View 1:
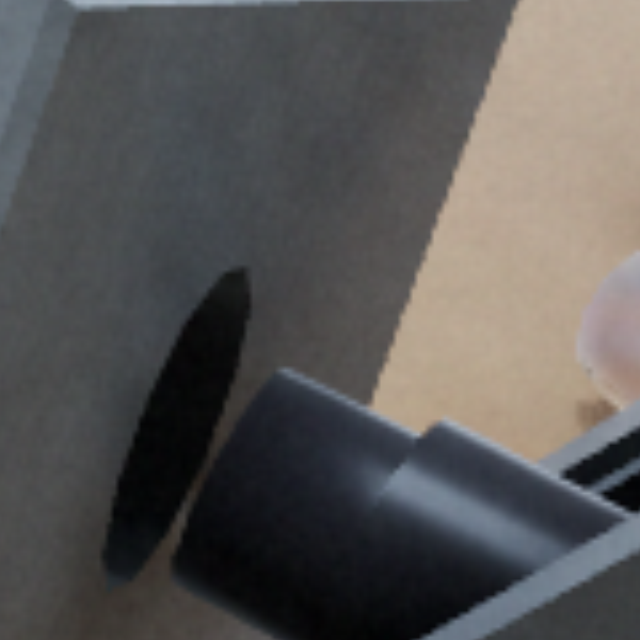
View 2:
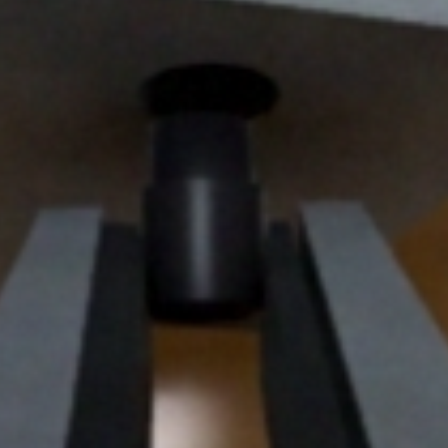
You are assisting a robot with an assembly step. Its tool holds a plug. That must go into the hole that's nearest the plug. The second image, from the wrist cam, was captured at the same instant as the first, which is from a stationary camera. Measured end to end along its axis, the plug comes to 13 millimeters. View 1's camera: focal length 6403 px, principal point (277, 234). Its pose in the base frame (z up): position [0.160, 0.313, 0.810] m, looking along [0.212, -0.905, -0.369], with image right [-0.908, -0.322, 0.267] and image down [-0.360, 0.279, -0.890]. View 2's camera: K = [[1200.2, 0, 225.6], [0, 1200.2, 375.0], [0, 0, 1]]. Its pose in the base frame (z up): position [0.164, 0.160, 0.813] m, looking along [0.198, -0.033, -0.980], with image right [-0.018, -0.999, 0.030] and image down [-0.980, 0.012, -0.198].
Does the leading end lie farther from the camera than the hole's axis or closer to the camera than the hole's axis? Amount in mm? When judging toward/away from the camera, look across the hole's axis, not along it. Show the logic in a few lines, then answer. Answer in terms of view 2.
View 2: leading end at (200, 126), hole at (208, 96)
View 1: leading end at (228, 474), hole at (177, 427)
Let g be the gap along the axis, d the offset away from view 2's camera, and s the offset to the right in view 2
s ≈ -0.5 mm
In view 2 it looks 1.9 mm out along the axis: 0.91 g + 0.41 d = 1.9
In view 1 it looks 0.7 mm across the axis (down is positive): 0.9 d - 0.43 s = 0.7
Solving: g = 1.8 mm, d = 0.5 mm
Final answer: 0.5 mm farther
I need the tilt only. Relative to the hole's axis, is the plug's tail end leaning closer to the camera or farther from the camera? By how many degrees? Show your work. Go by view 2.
Leading end at (200, 126)
10 mm back along its center line: (203, 278)
If it were straight, that would be at (202, 274)
The difference has a component of 4.7 px farther from the camera
At about 4.38 px/mm, that's 4.7 / 4.38 = 1.1 mm
Its tail end leans asin(1.1 / 10) = 6° that way, so its leading end points closer to the camera
Final answer: 6 degrees farther
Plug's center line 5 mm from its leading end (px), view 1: (391, 559)
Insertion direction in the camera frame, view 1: [-0.91, -0.36, 0.21]
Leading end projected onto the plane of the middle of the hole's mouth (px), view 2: (200, 99)
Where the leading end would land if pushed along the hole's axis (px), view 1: (166, 449)
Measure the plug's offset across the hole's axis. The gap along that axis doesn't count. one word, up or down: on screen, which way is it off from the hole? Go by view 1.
down
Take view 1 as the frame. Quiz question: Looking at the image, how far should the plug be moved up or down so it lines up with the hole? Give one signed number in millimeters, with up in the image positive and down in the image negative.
+0.7 mm
